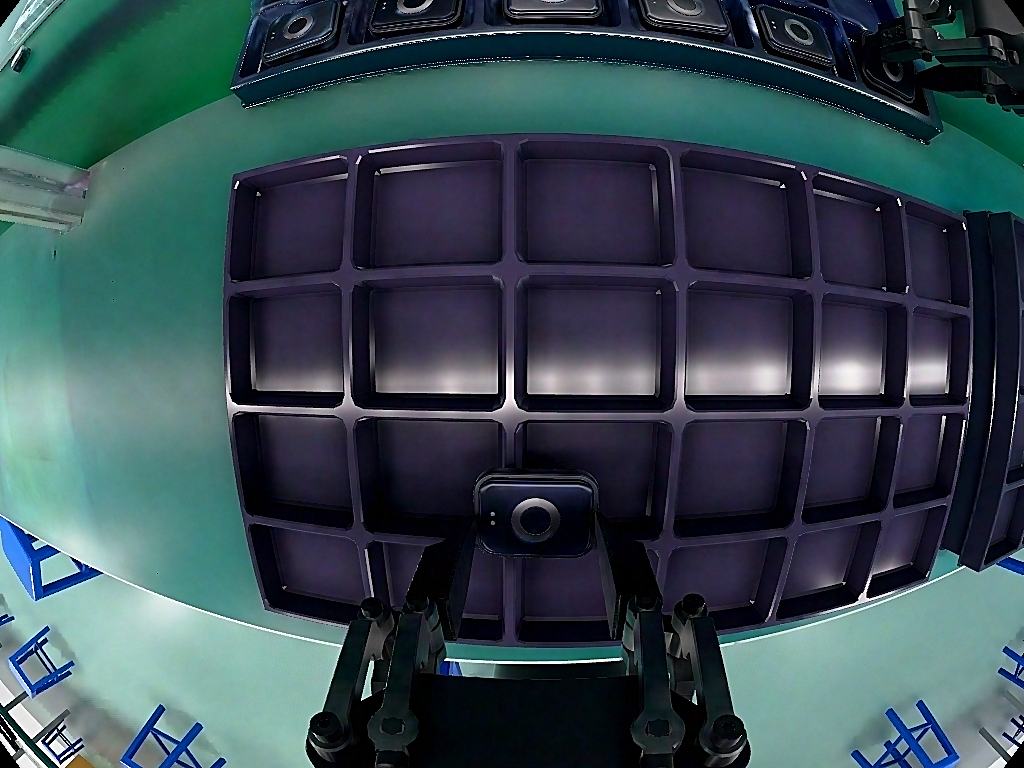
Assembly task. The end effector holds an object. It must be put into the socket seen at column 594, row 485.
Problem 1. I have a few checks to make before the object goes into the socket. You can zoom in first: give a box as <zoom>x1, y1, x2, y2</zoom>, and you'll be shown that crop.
<zoom>240, 180, 730, 670</zoom>
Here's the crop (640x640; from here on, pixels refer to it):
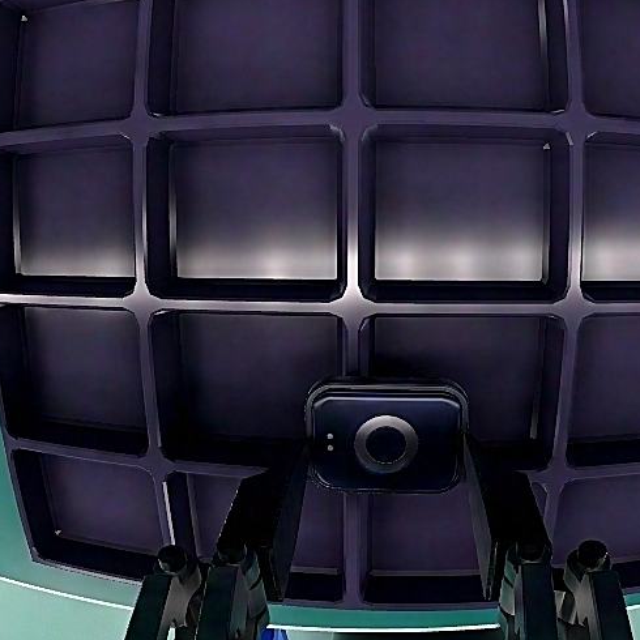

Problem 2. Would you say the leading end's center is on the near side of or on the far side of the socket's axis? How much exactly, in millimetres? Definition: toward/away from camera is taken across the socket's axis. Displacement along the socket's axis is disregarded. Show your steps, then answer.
Leading end at [386, 431], socket at [462, 398]
Gap along the axis ≈ 2.9 mm
Pushed straight in, it lands at [386, 428]
Its miss has a component of 16.8 px to the far side
Scale that way ≈ 2.78 px/mm
Offset = 16.8 / 2.78 = 6.0 mm
Answer: Far side, 6.0 mm

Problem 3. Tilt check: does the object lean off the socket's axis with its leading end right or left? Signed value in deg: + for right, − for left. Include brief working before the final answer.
Leading end at [386, 431]
10 mm back along its center line: [386, 444]
If it were straight, that would be at [386, 444]
The difference has a component of 0.2 px left
At about 3.21 px/mm, that's 0.2 / 3.21 = 0.1 mm
Its back end leans asin(0.1 / 10) = 1° that way, so its leading end points right
Answer: 1
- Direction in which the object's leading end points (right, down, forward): [0.07, -0.11, 0.99]
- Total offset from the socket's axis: 26.9 mm
